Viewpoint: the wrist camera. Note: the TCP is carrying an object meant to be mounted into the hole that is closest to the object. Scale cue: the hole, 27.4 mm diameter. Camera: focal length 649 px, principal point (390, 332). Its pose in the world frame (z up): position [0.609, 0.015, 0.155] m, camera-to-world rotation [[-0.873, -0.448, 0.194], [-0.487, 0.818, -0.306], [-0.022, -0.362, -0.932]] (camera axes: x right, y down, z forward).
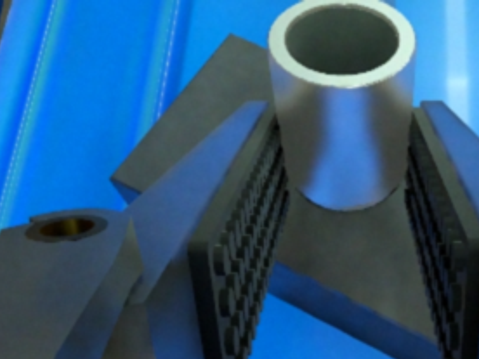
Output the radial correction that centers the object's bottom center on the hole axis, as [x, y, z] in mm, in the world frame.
[6.7, -9.5, 0.0]

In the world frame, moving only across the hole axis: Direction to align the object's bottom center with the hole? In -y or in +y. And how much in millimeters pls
-y, 9.5 mm

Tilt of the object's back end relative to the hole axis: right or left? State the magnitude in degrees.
right, 4°

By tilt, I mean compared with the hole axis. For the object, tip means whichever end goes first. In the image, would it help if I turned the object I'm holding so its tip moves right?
Yes

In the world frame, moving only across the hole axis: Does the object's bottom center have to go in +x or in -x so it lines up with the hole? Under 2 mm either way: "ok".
+x

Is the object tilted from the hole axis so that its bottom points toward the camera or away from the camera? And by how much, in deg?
toward, 9°

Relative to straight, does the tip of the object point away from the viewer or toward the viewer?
toward

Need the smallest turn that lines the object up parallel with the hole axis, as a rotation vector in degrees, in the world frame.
[-10, -2, 0]

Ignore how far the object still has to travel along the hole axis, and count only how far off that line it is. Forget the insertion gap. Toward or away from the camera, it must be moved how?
Away from the camera

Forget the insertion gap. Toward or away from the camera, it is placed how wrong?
Too much toward the camera

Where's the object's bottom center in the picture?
(346, 173)

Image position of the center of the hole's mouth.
(347, 161)

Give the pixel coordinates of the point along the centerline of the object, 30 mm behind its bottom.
(342, 43)

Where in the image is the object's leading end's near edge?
(352, 211)

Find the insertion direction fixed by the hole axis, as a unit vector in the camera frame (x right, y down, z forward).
[0.02, 0.36, 0.93]

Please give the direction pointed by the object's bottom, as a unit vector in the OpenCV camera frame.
[-0.03, 0.51, 0.86]

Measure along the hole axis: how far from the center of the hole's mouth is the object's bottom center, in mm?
11.8 mm

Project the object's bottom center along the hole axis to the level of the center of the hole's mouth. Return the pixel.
(351, 204)
